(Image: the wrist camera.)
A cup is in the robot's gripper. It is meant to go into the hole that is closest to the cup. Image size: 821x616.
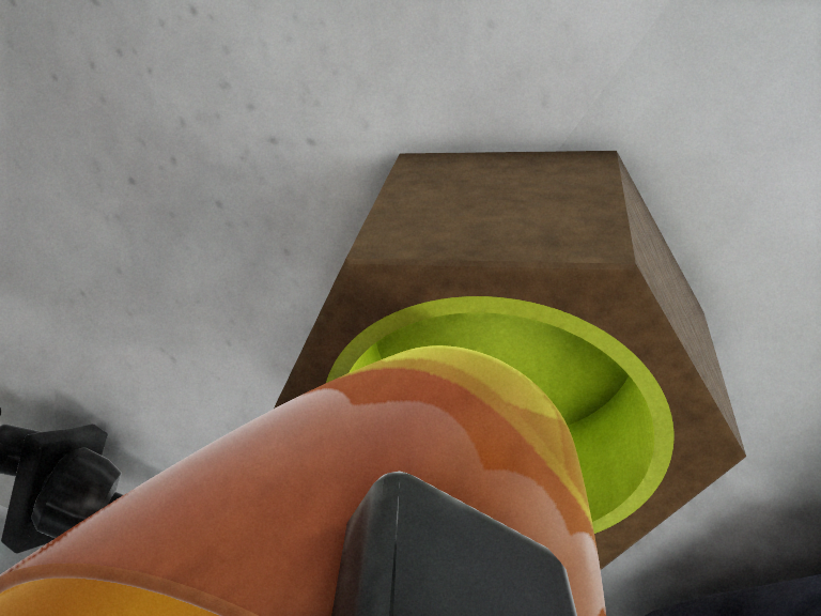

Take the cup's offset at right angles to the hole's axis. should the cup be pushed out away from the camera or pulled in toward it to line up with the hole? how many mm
pushed out away from the camera, 6 mm

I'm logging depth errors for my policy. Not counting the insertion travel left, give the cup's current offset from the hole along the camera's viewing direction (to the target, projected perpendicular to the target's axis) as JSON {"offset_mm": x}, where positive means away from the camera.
{"offset_mm": -6}

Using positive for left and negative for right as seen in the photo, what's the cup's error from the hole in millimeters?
+6 mm

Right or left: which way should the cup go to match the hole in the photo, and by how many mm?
Right, 6 mm

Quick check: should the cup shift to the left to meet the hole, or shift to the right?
It should shift to the right.

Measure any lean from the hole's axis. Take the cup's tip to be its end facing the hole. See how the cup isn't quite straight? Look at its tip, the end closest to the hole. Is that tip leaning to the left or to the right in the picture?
Right

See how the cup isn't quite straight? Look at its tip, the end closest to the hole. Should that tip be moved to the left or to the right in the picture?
Left

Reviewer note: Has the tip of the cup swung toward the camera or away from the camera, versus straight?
The tip has swung 12° away from the camera.

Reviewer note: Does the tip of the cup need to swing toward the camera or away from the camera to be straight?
The tip needs to swing 12° toward the camera.

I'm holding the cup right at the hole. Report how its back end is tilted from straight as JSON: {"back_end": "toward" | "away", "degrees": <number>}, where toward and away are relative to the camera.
{"back_end": "toward", "degrees": 12}
